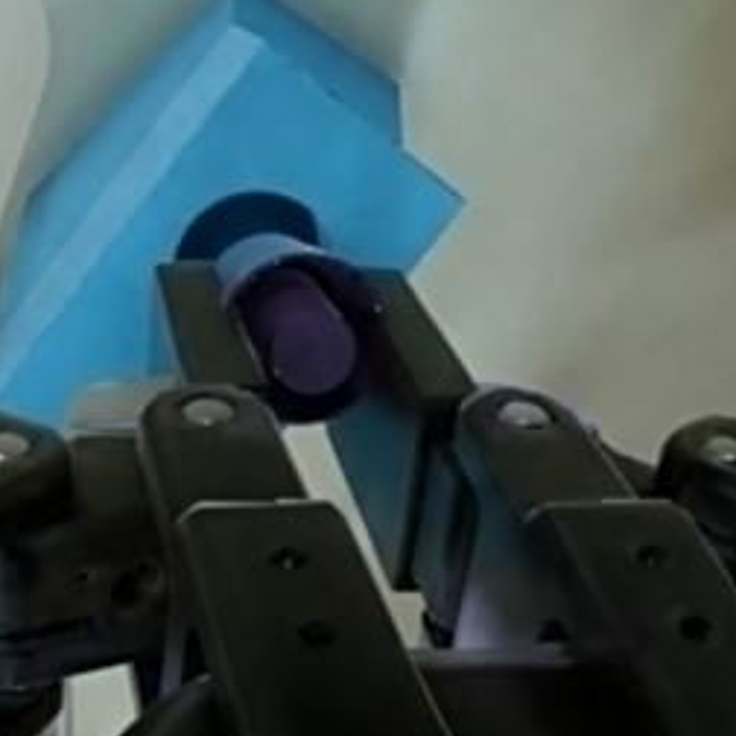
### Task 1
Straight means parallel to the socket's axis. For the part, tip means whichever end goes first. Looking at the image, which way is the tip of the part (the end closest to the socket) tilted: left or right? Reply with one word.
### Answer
left
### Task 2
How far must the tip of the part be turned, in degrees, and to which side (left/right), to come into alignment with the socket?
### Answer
3 degrees, right
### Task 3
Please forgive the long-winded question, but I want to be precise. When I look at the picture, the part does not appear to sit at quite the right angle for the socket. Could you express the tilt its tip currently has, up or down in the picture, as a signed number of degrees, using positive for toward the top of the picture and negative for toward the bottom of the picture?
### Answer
-2°
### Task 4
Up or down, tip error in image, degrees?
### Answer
Down 2°
